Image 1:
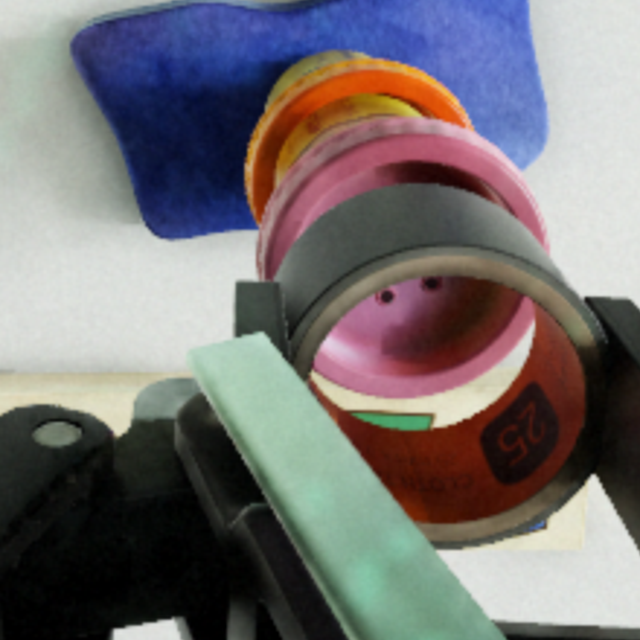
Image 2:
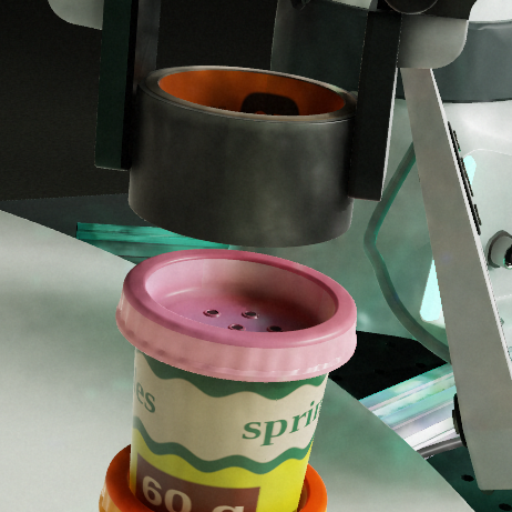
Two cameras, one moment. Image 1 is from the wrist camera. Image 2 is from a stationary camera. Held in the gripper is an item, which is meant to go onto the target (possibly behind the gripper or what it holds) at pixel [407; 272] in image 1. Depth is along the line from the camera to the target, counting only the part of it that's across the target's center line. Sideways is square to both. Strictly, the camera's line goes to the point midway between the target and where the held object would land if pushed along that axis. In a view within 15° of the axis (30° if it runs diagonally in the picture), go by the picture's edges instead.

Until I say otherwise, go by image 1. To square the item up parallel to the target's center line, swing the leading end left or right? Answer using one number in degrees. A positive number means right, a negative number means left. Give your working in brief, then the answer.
Leading end at [413, 322]
20 mm back along its center line: [437, 382]
If it were straight, that would be at [440, 383]
The difference has a component of 2.5 px left
At about 7.2 px/mm, that's 2.5 / 7.2 = 0.3 mm
Its rear end leans asin(0.3 / 20) = 1° that way, so its leading end points right
=> -1
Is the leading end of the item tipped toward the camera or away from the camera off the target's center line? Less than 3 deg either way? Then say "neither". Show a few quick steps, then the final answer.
Leading end at [413, 322]
20 mm back along its center line: [437, 382]
If it were straight, that would be at [440, 383]
The difference has a component of 2.0 px toward the camera
At about 6.43 px/mm, that's 2.0 / 6.43 = 0.3 mm
Its rear end leans asin(0.3 / 20) = 1° that way, so its leading end points away from the camera
=> neither
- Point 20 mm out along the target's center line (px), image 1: [430, 322]
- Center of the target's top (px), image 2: [241, 288]
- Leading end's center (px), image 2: [240, 211]
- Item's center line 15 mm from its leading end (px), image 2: [247, 141]
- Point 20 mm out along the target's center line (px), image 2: [252, 199]
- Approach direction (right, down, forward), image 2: [-0.14, 0.93, 0.34]
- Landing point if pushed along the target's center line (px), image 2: [230, 288]
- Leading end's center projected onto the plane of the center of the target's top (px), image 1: [394, 278]
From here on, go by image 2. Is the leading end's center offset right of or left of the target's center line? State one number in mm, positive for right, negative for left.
-2.2
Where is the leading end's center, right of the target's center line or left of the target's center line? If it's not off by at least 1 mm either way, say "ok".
Left
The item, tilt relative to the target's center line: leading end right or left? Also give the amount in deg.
1 deg right
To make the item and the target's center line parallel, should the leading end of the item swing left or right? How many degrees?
1 deg left
